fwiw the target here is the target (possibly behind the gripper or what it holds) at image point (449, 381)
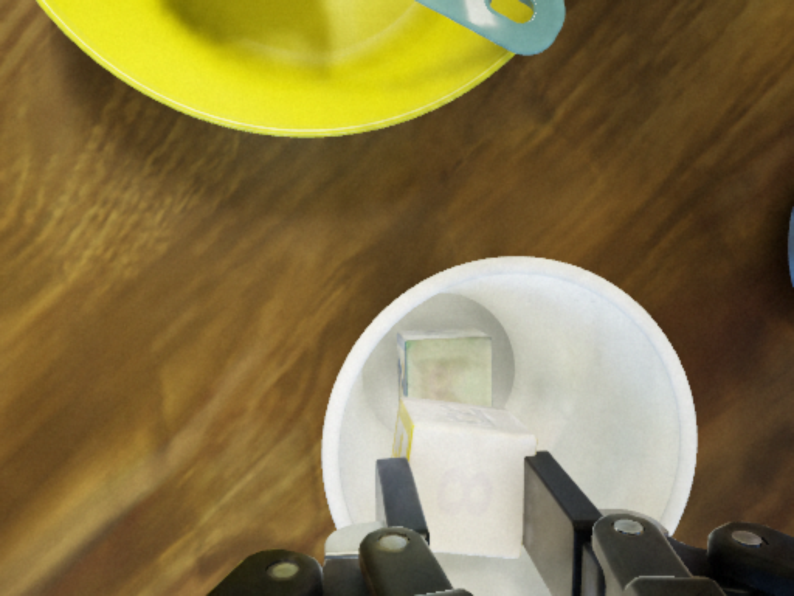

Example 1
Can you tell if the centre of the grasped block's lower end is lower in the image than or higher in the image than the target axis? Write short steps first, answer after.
Leading end at (446, 455), target at (449, 381)
Gap along the axis ≈ 52.5 mm
Pushed straight on, it lands at (419, 409)
Its miss has a component of 27.4 px toward the bottom of the picture
Scale that way ≈ 2.91 px/mm
Offset = 27.4 / 2.91 = 9.4 mm
Answer: Lower
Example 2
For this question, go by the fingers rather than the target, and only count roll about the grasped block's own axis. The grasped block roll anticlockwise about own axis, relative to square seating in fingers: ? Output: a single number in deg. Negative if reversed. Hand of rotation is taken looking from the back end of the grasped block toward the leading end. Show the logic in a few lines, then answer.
Across its leading end, its midline runs from (391, 449) to (499, 460)
Square in the fingers, that would run from (391, 457) to (500, 452)
So it's rolled about 9° clockwise
Answer: -9
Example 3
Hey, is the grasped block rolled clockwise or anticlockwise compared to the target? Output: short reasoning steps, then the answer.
Across its leading end, its midline runs from (391, 449) to (499, 460)
Matched to the target, that would run from (391, 458) to (500, 451)
So it's rolled about 9° clockwise
Answer: Clockwise
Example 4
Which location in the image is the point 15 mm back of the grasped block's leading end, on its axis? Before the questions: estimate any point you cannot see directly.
(456, 473)
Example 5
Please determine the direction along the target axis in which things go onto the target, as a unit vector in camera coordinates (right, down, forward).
[-0.11, -0.08, 0.99]
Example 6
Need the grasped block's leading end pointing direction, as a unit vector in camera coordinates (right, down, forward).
[-0.10, -0.09, 0.99]
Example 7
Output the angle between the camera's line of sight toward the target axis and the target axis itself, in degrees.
15°
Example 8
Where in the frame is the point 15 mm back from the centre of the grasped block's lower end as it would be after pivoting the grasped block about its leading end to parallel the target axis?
(456, 473)
